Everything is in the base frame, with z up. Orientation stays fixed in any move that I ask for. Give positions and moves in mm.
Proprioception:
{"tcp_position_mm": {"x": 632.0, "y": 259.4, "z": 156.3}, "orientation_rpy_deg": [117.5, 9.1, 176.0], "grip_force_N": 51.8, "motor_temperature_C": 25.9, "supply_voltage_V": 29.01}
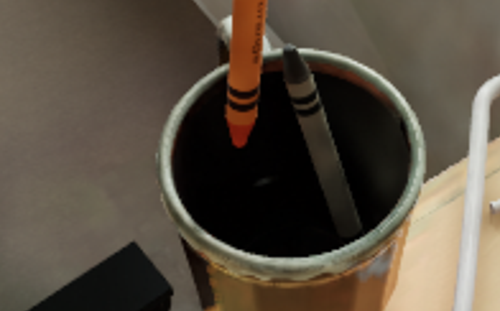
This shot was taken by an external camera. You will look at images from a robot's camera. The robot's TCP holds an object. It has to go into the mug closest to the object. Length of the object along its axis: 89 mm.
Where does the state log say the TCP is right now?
{"x": 632.0, "y": 259.4, "z": 156.3}
